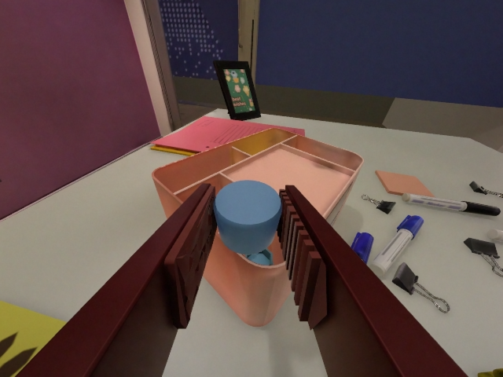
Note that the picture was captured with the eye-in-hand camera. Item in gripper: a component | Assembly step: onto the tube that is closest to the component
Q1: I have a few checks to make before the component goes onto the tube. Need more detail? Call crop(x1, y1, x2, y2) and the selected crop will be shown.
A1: crop(160, 187, 350, 377)
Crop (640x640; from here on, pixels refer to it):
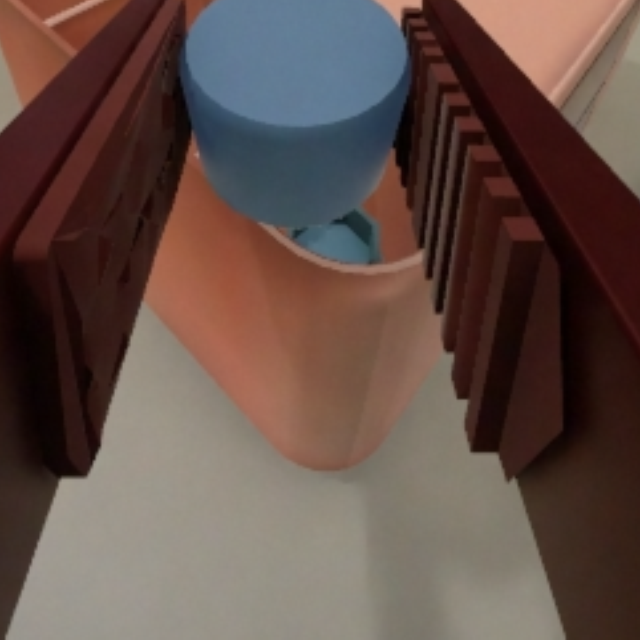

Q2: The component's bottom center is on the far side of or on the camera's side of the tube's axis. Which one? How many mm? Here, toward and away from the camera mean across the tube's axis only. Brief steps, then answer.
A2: Bottom at (294, 150), tube at (333, 237)
Gap along the axis ≈ 43.7 mm
Pushed straight on, it lands at (284, 298)
Its miss has a component of 66.3 px towards the camera
Scale that way ≈ 4.91 px/mm
Offset = 66.3 / 4.91 = 13.5 mm
Answer: 13.5 mm to the camera's side

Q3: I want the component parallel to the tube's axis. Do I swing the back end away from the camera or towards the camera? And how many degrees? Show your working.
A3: If it were straight, the component would be seen about 38° from end-on
It's seen about 37° from end-on
Its back end leans 38 - 37 = 1° towards the camera, so its bottom points away from the camera
Answer: 1° away
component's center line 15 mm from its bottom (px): (296, 76)
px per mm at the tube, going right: 4.9
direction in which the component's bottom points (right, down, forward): [-0.03, 0.78, 0.62]
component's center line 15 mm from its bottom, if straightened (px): (299, 74)
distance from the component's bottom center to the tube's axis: 15.8 mm
